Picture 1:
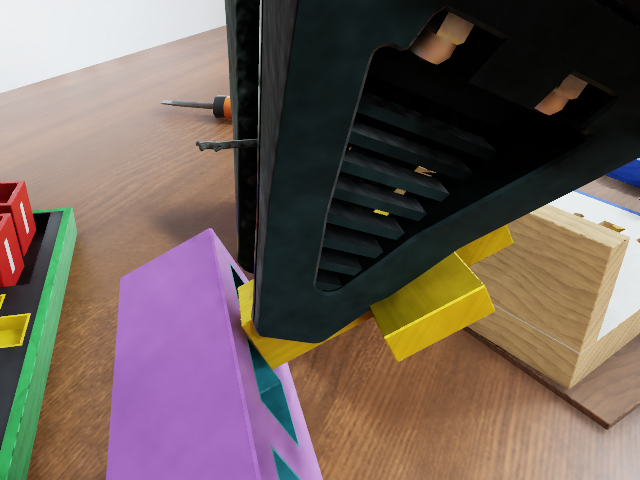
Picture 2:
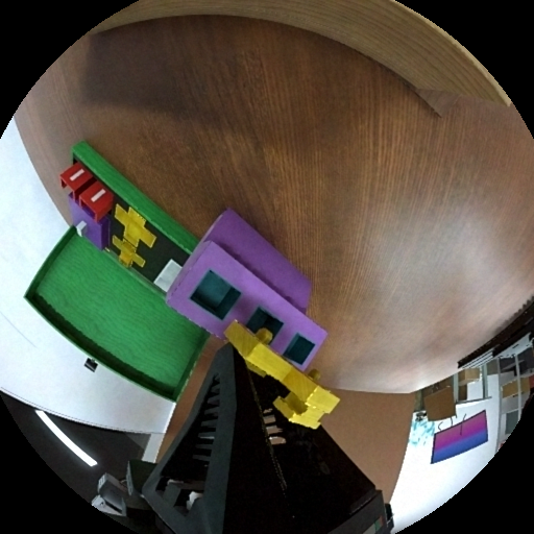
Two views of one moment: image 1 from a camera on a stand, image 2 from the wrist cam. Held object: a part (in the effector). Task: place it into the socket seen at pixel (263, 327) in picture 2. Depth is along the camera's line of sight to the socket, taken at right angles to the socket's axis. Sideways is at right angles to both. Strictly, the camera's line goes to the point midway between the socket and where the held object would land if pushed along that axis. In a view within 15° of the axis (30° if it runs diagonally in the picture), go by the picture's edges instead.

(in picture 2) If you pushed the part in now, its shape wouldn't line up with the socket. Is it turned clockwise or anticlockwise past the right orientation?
It's turned clockwise past it.
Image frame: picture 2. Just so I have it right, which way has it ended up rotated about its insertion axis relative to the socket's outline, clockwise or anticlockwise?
Clockwise
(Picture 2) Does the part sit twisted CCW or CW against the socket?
It sits twisted 7° CW.
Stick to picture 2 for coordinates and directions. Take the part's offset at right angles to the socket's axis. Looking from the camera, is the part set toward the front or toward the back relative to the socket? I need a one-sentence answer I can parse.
It is set toward the front.
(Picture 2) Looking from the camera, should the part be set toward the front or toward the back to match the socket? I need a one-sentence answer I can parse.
It should be set toward the back.
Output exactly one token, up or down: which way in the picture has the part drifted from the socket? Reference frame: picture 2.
down
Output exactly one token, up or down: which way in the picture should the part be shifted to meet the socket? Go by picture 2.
up
